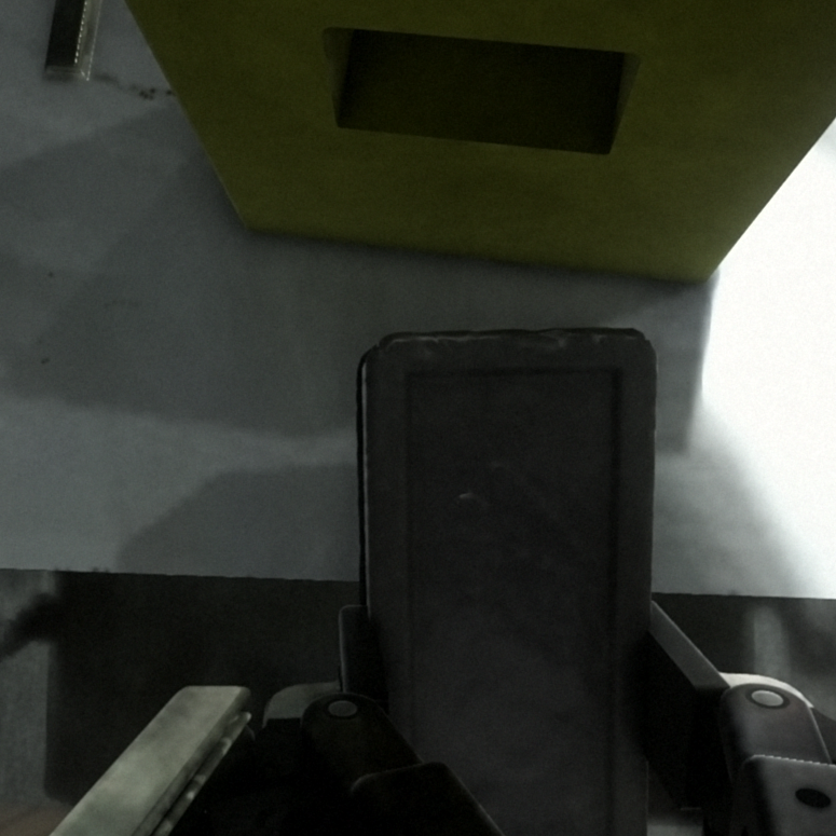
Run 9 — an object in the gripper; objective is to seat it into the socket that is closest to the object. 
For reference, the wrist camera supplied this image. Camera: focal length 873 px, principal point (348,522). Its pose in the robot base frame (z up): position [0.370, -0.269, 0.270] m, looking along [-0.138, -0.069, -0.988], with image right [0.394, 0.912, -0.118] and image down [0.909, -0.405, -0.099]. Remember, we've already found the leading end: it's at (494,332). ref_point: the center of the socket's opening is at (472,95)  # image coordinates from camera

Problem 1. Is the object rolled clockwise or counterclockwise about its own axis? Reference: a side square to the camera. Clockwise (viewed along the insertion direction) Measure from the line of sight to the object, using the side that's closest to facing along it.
clockwise
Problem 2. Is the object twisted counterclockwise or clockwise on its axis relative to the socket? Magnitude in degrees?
clockwise, 8°
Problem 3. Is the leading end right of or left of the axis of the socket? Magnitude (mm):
right, 10.5 mm
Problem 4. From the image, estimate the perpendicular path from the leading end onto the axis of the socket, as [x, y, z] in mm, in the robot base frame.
[-5.5, -8.4, 12.7]
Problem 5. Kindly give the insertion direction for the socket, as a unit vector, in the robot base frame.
[-0.84, 0.55, 0.00]
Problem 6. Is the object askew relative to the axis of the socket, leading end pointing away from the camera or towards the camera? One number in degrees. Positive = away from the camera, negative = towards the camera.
-13
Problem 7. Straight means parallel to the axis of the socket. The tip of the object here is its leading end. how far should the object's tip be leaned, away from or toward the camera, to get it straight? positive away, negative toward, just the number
+13°
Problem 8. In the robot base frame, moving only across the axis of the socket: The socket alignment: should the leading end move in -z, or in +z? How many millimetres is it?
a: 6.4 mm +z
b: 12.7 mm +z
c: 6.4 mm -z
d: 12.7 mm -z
b
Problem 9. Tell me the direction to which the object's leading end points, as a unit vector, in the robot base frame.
[-0.90, 0.39, 0.22]
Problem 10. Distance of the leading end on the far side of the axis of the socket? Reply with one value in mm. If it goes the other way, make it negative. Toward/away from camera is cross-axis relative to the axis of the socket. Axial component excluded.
12.4
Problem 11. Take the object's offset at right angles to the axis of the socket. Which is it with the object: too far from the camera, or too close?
Too far from the camera, 12.4 mm.
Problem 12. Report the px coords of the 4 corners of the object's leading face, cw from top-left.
(376,327), (643,320), (593,336), (369,341)
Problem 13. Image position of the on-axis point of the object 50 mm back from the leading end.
(495,600)
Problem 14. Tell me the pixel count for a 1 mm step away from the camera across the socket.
3.4
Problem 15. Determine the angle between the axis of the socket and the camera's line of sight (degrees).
59°
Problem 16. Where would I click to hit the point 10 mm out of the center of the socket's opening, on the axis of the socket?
(463,150)
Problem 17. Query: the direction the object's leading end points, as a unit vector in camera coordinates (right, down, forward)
[-0.03, -0.99, -0.12]
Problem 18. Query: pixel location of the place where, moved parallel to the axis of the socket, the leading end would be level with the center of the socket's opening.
(525,139)
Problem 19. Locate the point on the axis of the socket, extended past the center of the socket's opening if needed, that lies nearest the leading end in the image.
(438,301)
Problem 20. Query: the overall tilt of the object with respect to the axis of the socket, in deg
16°
